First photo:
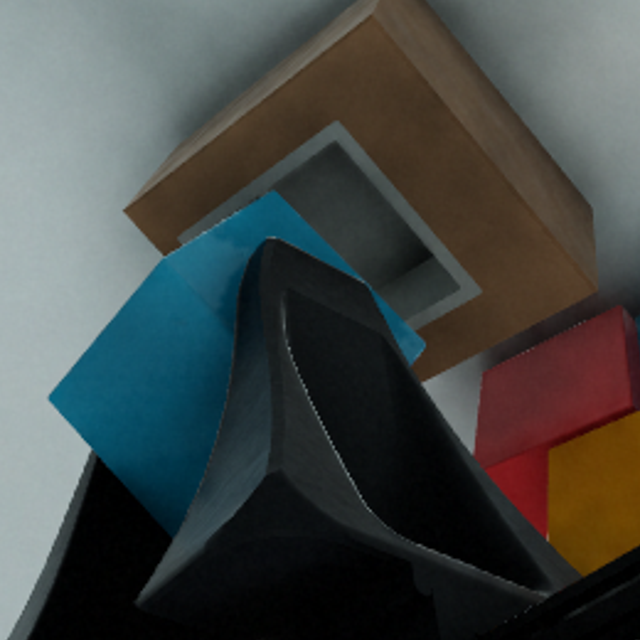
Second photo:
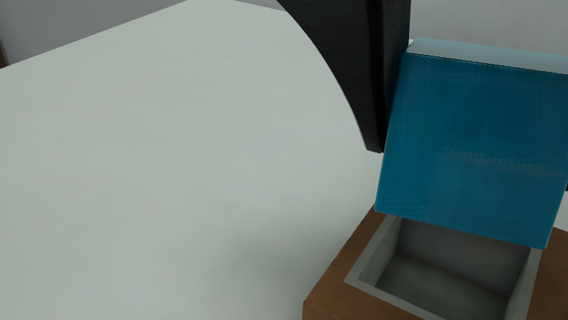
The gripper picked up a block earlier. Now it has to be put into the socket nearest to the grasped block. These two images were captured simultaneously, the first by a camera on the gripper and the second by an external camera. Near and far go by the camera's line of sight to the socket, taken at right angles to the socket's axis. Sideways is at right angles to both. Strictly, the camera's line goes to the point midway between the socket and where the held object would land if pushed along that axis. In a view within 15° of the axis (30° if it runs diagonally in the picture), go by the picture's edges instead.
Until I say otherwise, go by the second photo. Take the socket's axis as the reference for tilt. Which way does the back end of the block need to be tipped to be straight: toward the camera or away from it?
The back end needs to be tipped toward the camera.

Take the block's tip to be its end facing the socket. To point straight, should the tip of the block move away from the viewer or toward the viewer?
away

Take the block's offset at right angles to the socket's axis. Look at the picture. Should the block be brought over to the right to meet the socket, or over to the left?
right

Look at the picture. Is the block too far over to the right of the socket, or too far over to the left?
left

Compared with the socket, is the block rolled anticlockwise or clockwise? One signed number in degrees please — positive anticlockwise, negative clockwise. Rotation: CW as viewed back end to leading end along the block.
11.6
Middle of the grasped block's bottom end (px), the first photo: (287, 327)
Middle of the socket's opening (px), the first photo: (323, 264)
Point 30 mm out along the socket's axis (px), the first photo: (291, 344)
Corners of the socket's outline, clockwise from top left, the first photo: (194, 241), (335, 139), (462, 288), (313, 373)
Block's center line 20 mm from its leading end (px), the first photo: (238, 371)
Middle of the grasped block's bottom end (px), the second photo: (455, 198)
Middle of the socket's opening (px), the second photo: (447, 262)
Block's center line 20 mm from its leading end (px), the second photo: (473, 129)
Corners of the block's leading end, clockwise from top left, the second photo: (392, 161), (524, 187), (545, 251), (372, 211)
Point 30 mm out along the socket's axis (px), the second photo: (472, 182)
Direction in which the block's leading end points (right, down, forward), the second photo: [-0.09, 0.93, 0.36]
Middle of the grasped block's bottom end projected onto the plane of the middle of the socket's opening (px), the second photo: (438, 257)
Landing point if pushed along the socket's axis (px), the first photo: (312, 268)

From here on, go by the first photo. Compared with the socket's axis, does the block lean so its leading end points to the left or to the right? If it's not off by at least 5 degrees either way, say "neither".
Right

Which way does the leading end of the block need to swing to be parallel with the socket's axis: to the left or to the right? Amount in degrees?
13.7 degrees left

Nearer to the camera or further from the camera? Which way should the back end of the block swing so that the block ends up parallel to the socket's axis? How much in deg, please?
4.0 degrees further

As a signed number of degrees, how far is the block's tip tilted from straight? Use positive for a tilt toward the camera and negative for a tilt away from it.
-4.0°
